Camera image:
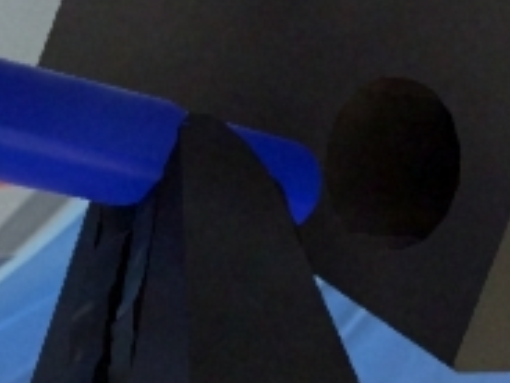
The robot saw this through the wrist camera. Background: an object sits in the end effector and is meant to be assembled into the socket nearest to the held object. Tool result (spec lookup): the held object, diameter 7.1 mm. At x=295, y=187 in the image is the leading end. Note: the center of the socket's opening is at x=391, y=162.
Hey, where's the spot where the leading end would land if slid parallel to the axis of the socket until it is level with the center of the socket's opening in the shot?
x=387, y=194
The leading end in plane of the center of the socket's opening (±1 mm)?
no
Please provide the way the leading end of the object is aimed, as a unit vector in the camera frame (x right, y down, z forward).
[0.63, 0.28, 0.73]
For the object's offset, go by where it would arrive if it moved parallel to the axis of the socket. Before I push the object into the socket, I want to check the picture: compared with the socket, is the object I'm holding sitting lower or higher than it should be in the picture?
lower
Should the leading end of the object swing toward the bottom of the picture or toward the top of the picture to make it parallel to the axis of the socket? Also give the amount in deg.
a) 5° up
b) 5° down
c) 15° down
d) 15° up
a
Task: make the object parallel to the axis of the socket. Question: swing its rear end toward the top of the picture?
no
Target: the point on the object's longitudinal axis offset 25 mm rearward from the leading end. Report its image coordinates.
x=49, y=131
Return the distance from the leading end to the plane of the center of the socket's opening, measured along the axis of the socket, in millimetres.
10.3 mm
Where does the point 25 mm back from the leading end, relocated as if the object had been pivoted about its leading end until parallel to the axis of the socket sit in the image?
x=30, y=164
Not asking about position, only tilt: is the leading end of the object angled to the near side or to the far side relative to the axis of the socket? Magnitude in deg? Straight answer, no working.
far side, 3°
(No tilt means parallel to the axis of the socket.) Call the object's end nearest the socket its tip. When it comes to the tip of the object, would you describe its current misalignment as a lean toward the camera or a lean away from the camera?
Away
